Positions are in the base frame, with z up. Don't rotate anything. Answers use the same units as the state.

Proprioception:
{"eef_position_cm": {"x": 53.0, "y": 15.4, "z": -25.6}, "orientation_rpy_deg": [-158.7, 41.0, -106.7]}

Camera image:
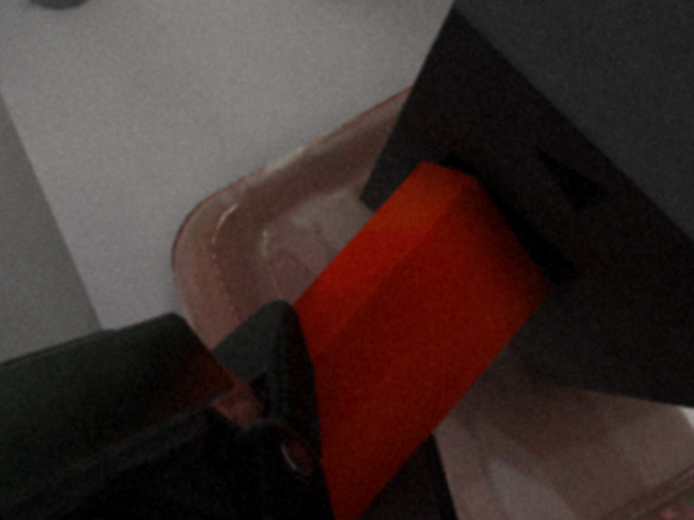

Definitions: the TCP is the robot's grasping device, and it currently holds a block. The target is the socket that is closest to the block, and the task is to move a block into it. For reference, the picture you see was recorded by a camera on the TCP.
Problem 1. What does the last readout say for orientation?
[-158.7, 41.0, -106.7]
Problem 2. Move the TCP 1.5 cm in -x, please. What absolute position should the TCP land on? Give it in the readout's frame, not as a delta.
{"x": 51.5, "y": 15.4, "z": -25.6}
